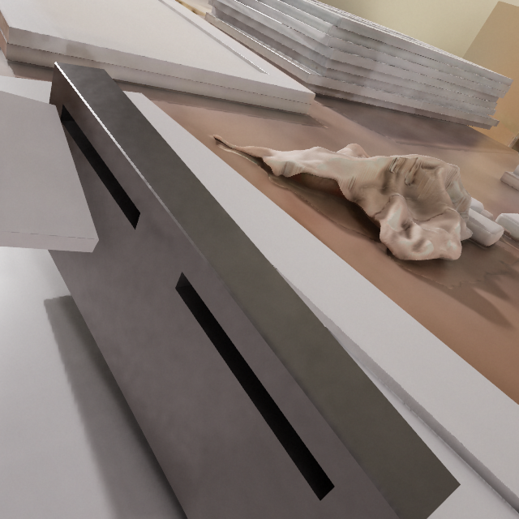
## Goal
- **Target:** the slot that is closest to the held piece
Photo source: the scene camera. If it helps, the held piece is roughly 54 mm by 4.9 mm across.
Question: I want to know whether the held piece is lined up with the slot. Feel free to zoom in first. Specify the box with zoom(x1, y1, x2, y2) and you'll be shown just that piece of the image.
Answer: zoom(0, 0, 310, 310)
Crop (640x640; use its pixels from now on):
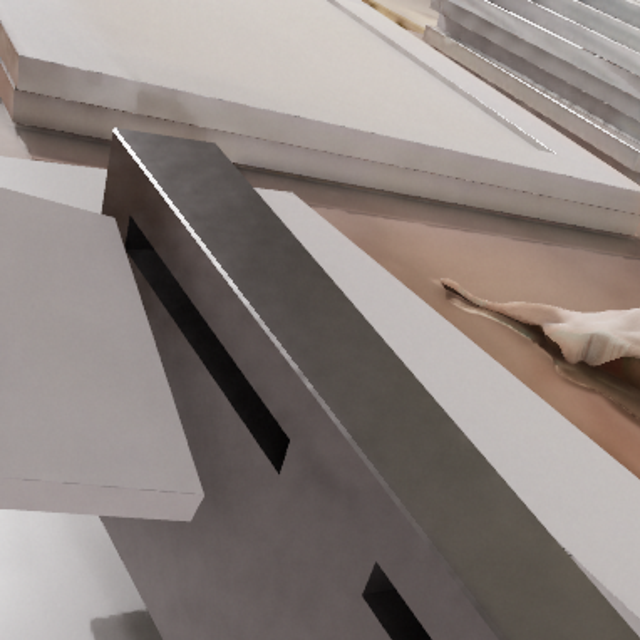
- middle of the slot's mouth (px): x=198, y=333
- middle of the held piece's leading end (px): x=149, y=355
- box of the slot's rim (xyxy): [124, 214, 290, 475]
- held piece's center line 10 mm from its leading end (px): x=68, y=340
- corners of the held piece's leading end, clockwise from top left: x=115, y=217, x=204, y=494, x=189, y=521, x=104, y=244
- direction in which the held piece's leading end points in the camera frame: [0.73, 0.05, 0.68]
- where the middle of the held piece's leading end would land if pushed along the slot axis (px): x=204, y=355
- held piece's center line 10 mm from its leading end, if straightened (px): x=68, y=355

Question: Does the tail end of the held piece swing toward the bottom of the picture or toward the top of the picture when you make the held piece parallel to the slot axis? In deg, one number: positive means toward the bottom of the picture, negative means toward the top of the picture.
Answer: 10

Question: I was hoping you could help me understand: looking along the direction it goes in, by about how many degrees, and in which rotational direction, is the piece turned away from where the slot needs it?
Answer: 8° clockwise

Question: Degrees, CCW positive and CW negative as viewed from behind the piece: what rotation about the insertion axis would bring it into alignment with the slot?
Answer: 8°

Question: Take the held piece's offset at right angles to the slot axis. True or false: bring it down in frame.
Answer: False

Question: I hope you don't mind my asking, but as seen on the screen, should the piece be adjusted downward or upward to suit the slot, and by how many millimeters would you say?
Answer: Upward, 3 mm

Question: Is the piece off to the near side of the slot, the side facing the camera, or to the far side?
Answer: near

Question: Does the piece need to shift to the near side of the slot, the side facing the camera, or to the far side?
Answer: far
